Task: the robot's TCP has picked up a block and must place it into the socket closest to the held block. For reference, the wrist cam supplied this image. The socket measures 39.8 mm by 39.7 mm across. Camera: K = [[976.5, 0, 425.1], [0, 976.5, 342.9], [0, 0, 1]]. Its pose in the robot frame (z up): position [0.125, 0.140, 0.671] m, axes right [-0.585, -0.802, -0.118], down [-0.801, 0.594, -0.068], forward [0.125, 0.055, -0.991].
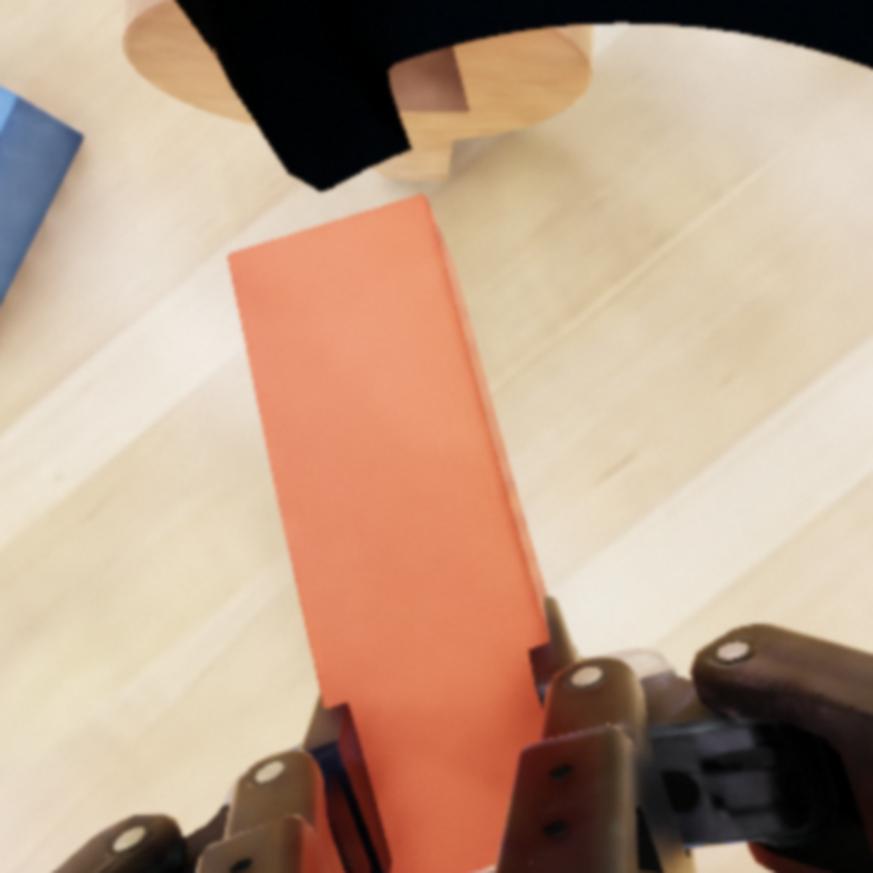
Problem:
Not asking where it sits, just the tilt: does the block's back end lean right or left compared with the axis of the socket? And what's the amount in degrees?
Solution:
right, 16 degrees
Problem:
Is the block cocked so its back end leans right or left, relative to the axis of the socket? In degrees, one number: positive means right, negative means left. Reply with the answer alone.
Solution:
16
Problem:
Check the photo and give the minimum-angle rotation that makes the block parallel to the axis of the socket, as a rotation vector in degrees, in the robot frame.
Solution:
[-6, -8, -19]
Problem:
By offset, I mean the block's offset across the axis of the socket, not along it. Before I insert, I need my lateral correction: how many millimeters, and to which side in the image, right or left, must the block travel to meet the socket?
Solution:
1 mm, right
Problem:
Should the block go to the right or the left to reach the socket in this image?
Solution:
The right
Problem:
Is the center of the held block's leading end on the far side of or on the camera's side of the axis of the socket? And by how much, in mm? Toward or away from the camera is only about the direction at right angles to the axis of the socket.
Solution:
0 mm
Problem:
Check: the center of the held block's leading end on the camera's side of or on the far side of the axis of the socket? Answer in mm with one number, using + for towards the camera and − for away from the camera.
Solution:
0
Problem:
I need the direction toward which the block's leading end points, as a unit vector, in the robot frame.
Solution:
[0.93, -0.33, -0.17]
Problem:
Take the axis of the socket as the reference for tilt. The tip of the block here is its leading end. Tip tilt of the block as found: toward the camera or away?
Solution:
As found, the tip is tilted 14° away from the camera.
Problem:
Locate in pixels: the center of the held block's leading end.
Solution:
(348, 255)
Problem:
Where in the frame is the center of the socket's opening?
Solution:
(360, 80)
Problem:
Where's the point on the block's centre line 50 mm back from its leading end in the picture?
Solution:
(413, 509)
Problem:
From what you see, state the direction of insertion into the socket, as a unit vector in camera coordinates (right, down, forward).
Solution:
[0.04, -1.00, 0.06]
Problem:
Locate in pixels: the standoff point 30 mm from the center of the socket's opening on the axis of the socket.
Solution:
(353, 233)
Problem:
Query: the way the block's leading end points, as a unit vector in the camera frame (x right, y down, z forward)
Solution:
[-0.25, -0.93, 0.26]
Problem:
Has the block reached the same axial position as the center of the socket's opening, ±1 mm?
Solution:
no
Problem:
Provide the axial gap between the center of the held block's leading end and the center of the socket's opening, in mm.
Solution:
34 mm
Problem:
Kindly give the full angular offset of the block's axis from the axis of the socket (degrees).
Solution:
21 degrees
